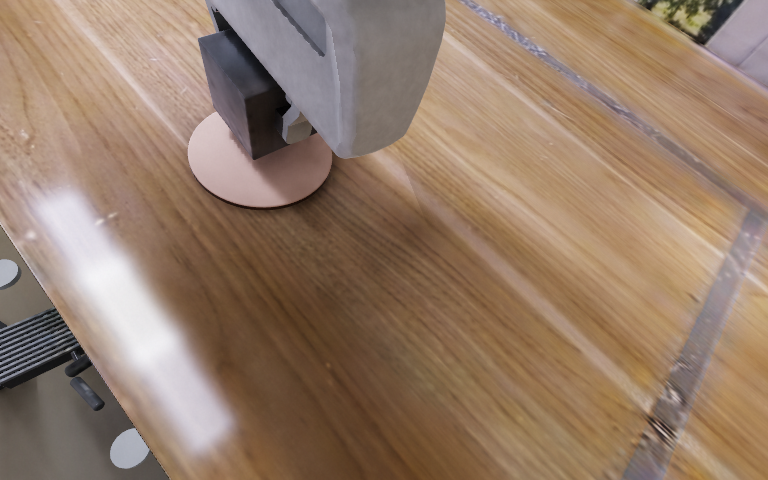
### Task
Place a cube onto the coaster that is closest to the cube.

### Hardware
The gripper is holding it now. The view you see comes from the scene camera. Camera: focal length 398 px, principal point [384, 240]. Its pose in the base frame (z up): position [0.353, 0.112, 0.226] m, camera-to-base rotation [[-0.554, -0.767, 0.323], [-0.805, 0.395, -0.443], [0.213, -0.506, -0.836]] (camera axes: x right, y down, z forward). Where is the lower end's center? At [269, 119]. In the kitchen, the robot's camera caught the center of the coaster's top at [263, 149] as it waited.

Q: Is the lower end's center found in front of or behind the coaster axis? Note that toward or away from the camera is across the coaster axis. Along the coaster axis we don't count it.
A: Behind

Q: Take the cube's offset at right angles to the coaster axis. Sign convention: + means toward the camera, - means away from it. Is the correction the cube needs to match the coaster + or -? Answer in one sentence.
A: The correction is +.

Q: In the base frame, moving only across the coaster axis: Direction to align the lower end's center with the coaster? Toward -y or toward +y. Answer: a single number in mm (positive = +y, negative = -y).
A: 10

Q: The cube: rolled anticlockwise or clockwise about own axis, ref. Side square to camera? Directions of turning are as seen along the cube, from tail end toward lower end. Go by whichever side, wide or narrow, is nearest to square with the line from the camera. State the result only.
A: Anticlockwise

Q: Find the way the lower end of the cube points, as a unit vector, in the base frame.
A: [0.05, -0.05, -1.00]

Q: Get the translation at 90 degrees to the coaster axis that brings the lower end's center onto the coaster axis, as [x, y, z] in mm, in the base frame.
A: [-10.3, 10.4, 0.0]

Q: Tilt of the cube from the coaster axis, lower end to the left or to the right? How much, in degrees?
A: Right, 1°

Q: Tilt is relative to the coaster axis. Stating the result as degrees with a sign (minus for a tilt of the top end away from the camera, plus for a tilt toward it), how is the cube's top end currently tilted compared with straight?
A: +4°

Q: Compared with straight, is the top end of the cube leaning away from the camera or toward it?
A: Toward
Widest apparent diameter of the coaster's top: 145 px
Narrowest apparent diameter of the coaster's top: 105 px
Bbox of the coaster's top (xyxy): [187, 101, 332, 206]
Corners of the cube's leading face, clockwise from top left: [212, 107], [283, 82], [324, 130], [253, 161]
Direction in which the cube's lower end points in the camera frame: [-0.20, 0.45, 0.87]
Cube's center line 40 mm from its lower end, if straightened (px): [267, 69]
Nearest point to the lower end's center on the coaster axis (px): [262, 133]
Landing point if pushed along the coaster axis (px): [270, 135]
